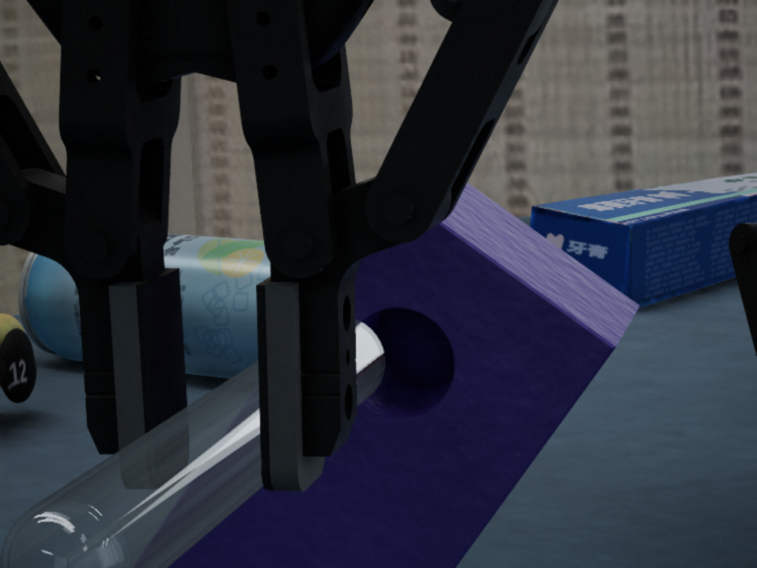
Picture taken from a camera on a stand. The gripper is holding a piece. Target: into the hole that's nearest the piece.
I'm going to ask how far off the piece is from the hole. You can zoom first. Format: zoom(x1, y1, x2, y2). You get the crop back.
zoom(180, 210, 520, 550)
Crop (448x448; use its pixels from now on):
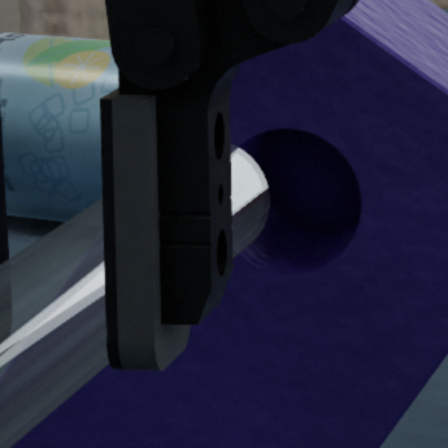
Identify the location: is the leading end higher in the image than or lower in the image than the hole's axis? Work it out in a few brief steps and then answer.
Leading end at (212, 198), hole at (287, 201)
Gap along the axis ≈ 13.4 mm
Pushed straight in, it lands at (228, 183)
Its miss has a component of 16.4 px toward the top of the picture
Scale that way ≈ 5.82 px/mm
Offset = 16.4 / 5.82 = 2.8 mm
Final answer: Higher
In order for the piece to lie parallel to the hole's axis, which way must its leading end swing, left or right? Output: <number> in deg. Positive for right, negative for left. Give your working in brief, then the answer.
Leading end at (212, 198)
50 mm back along its center line: (141, 250)
If it were straight, that would be at (143, 260)
The difference has a component of 1.9 px left
At about 6.46 px/mm, that's 1.9 / 6.46 = 0.3 mm
Its back end leans asin(0.3 / 50) = 0° that way
Final answer: 0
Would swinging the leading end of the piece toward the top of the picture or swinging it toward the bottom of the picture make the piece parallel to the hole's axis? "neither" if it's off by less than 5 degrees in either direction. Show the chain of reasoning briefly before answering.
Leading end at (212, 198)
50 mm back along its center line: (141, 250)
If it were straight, that would be at (143, 260)
The difference has a component of 9.2 px toward the top of the picture
At about 6.49 px/mm, that's 9.2 / 6.49 = 1.4 mm
Its back end leans asin(1.4 / 50) = 2° that way, so its leading end points toward the bottom of the picture
Final answer: neither
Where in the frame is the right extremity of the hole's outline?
(361, 204)
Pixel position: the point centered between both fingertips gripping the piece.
(56, 304)
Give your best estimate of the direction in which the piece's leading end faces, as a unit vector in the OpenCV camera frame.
[0.20, -0.13, 0.97]
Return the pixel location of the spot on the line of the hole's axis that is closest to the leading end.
(272, 217)
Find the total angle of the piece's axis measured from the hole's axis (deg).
2 degrees
